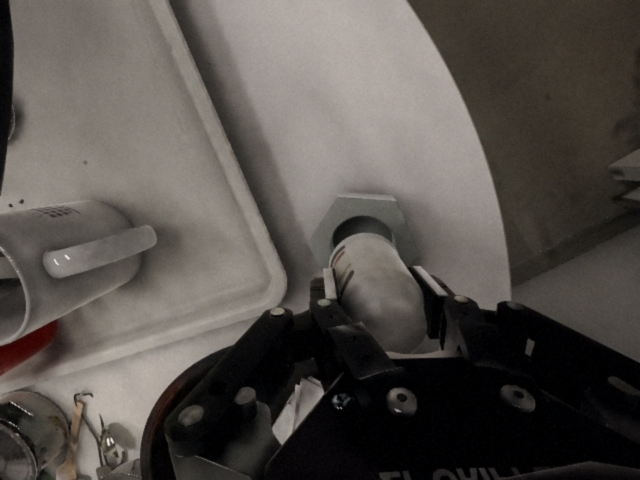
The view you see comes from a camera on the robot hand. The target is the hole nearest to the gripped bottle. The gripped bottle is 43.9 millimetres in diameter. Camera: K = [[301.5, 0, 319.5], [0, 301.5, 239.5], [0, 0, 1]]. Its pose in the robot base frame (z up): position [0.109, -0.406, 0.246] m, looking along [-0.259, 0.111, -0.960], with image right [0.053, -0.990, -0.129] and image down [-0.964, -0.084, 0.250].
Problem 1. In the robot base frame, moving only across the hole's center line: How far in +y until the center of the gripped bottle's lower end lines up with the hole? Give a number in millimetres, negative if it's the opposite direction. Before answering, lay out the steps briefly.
Move right ≈ -0.8 mm, along [0.12, -0.99, 0.00]
Move away from the camera ≈ -4.2 mm, along [-0.99, -0.12, 0.00]
y: -0.8 × -0.99 + -4.2 × -0.12 = 1.3 mm
=> 1.3
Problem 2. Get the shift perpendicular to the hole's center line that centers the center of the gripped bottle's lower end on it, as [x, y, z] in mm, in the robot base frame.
[4.1, 1.3, 0.0]
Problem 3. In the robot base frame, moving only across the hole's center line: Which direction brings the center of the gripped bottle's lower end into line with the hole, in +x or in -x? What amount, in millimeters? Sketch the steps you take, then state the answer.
Move right ≈ -0.8 mm, along [0.12, -0.99, 0.00]
Move away from the camera ≈ -4.2 mm, along [-0.99, -0.12, 0.00]
x: -0.8 × 0.12 + -4.2 × -0.99 = 4.1 mm
=> +x, 4.1 mm
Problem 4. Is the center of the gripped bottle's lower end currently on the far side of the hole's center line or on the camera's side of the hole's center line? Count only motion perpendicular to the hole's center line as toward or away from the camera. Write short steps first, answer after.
Leading end at (364, 266), hole at (362, 247)
Gap along the axis ≈ 26.6 mm
Pushed straight in, it lands at (363, 253)
Its miss has a component of 5.7 px away from the camera
Scale that way ≈ 1.36 px/mm
Offset = 5.7 / 1.36 = 4.2 mm
=> Far side
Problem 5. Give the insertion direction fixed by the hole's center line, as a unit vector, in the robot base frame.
[0.00, 0.00, -1.00]
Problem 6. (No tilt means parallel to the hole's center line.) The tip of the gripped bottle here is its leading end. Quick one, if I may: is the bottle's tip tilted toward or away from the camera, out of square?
Toward
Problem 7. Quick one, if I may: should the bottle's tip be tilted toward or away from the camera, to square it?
Away
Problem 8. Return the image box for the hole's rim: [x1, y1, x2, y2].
[329, 215, 395, 278]
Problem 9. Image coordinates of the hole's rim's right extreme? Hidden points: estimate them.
(395, 247)
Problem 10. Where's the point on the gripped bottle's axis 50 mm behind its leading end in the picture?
(382, 307)
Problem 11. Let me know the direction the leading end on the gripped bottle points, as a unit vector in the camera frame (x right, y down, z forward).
[-0.03, -0.30, 0.95]
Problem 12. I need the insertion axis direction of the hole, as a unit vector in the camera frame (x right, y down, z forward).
[0.13, -0.25, 0.96]
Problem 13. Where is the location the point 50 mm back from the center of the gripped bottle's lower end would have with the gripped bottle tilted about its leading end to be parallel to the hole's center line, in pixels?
(365, 302)
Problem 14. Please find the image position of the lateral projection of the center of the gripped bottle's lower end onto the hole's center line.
(362, 259)
